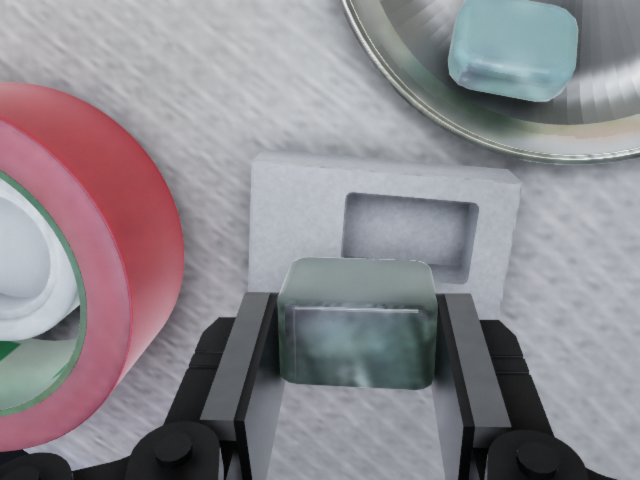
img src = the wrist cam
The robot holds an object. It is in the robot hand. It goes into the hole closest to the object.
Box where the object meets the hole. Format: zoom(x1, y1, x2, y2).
zoom(170, 30, 550, 410)
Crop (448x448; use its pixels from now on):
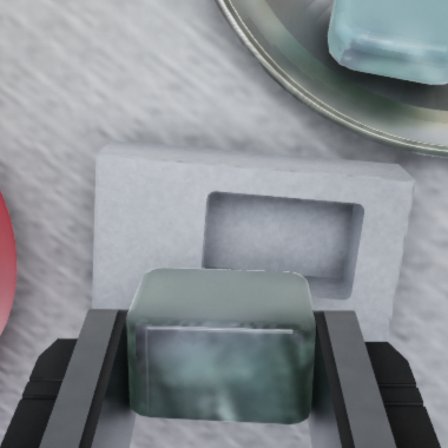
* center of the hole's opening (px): (280, 246)
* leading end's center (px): (224, 311)
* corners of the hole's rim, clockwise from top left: (207, 190), (365, 204), (350, 300), (199, 286)
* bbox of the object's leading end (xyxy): [150, 264, 301, 356]
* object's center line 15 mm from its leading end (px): (221, 346)
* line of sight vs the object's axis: 24°
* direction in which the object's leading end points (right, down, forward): [0.10, -0.32, 0.94]
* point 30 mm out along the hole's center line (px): (287, 293)
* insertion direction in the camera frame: [0.10, -0.31, 0.95]
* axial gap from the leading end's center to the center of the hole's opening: 34 mm
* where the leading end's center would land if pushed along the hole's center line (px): (228, 255)
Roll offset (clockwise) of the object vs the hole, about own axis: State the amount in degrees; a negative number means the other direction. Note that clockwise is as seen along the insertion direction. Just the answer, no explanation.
-4
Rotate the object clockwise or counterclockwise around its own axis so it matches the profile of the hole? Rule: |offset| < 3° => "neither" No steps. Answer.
clockwise
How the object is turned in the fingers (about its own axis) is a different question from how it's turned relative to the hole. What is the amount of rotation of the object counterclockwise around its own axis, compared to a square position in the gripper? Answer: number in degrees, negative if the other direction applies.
-1
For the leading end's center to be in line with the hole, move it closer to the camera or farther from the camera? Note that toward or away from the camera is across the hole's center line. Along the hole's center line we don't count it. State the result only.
closer
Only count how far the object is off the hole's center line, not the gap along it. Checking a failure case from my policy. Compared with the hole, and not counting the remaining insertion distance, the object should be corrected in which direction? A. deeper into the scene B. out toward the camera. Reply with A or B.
B
